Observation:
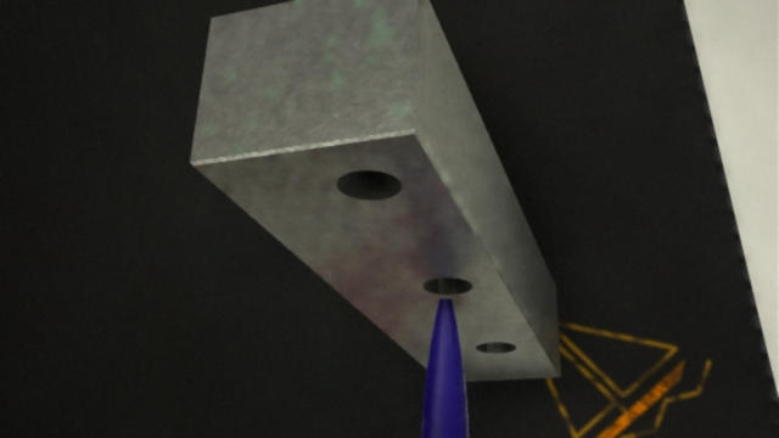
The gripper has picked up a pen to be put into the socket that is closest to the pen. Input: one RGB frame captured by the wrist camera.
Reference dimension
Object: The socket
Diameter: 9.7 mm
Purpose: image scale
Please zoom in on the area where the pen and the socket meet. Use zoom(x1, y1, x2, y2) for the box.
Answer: zoom(310, 208, 540, 438)
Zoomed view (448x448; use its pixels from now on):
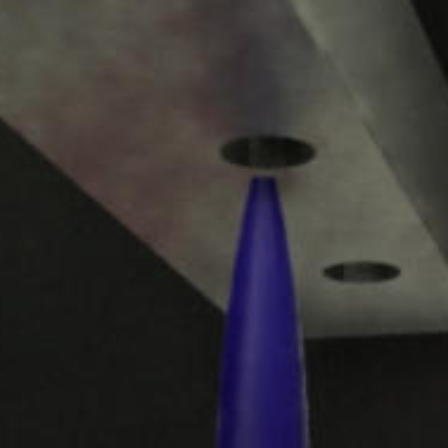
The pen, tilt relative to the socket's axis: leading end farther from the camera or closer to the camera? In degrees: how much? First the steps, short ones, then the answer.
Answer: If it were straight, the pen would be seen about 71° from end-on
It's seen about 86° from end-on
Its back end leans 86 - 71 = 15° farther from the camera, so its leading end points closer to the camera
Answer: Closer, 15°
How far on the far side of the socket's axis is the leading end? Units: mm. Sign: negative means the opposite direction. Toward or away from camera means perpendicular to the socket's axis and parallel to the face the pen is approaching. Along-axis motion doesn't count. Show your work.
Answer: Leading end at (263, 177), socket at (267, 152)
Gap along the axis ≈ 1.4 mm
Pushed straight in, it lands at (263, 164)
Its miss has a component of 11.9 px farther from the camera
Scale that way ≈ 3.32 px/mm
Offset = 11.9 / 3.32 = 3.6 mm
Answer: 3.6
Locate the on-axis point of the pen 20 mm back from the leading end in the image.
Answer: (262, 377)
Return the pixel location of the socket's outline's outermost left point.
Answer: (219, 152)
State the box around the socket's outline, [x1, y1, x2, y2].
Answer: [219, 135, 316, 168]
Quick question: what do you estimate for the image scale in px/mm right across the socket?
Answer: 10.0
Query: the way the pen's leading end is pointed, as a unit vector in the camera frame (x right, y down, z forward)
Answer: [0.02, -0.99, 0.17]
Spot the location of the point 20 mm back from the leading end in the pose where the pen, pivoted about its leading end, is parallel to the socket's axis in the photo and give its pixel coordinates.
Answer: (263, 372)
